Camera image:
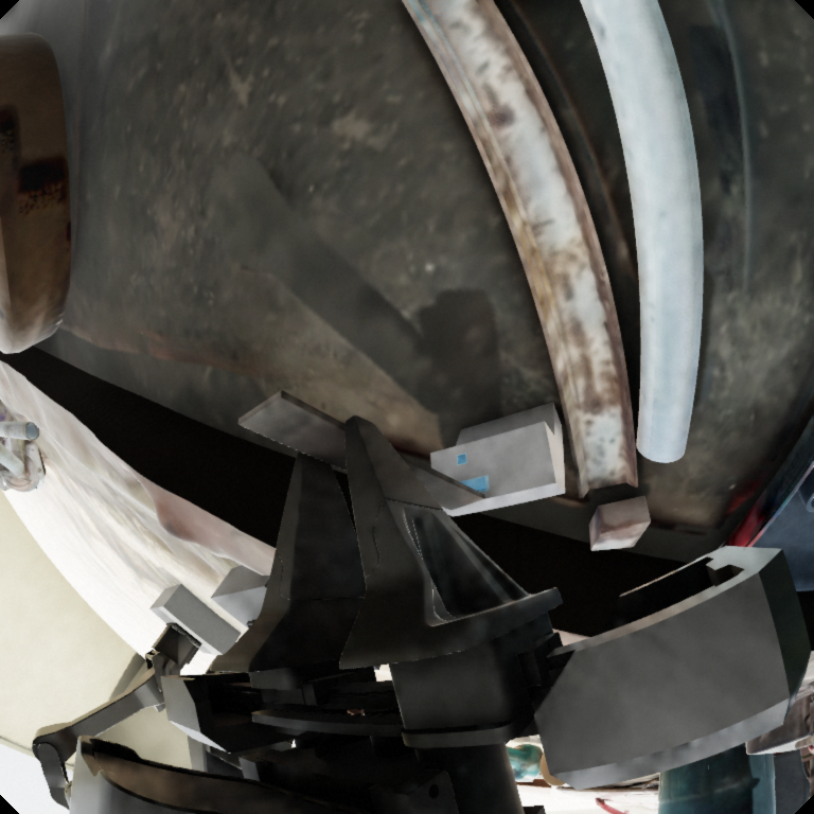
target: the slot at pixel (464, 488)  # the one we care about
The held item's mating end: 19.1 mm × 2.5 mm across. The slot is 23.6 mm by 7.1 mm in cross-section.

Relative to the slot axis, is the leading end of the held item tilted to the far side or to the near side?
near side

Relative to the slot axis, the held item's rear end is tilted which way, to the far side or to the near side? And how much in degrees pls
far side, 5°

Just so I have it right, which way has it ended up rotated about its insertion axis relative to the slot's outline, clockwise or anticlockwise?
Anticlockwise

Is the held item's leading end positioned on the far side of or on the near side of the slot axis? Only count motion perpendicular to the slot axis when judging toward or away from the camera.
near side

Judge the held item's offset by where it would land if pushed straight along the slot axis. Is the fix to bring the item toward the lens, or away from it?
Away from the lens, 7 mm.

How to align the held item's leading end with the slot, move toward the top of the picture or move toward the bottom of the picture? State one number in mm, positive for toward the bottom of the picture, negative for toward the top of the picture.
-6
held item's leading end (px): [468, 503]
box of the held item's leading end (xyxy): [452, 495, 485, 509]
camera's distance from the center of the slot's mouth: 19.8 cm
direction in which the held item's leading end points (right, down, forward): [0.60, 0.40, 0.69]
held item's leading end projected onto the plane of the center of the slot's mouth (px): [470, 504]
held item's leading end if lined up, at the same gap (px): [461, 486]
